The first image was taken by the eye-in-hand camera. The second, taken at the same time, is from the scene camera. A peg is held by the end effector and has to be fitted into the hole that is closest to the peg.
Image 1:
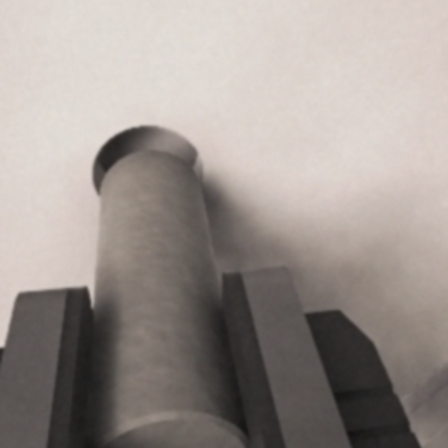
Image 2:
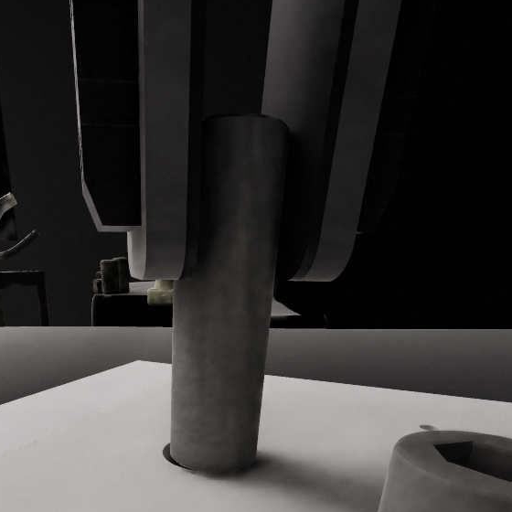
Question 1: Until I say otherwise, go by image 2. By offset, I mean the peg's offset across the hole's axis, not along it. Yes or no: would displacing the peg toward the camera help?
No

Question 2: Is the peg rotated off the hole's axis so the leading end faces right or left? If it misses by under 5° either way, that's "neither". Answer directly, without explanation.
neither

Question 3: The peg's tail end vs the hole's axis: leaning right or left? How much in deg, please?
1° right

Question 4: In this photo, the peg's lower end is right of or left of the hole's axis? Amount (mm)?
1.0 mm right

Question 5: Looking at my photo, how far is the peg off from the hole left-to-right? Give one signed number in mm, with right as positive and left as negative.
+1.0 mm

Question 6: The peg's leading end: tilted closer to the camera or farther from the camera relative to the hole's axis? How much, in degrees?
1° closer
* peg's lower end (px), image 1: (151, 193)
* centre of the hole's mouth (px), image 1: (148, 175)
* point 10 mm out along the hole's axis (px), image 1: (150, 212)
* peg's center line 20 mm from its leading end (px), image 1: (156, 273)
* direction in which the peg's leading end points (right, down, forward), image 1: [-0.14, -0.51, 0.85]
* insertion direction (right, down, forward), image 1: [-0.13, -0.53, 0.84]
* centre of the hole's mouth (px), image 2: (207, 451)
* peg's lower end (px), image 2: (212, 455)
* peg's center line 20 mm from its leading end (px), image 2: (219, 344)
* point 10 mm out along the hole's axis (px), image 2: (209, 400)
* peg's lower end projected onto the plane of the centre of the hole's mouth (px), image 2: (212, 457)
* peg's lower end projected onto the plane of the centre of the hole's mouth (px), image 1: (151, 191)
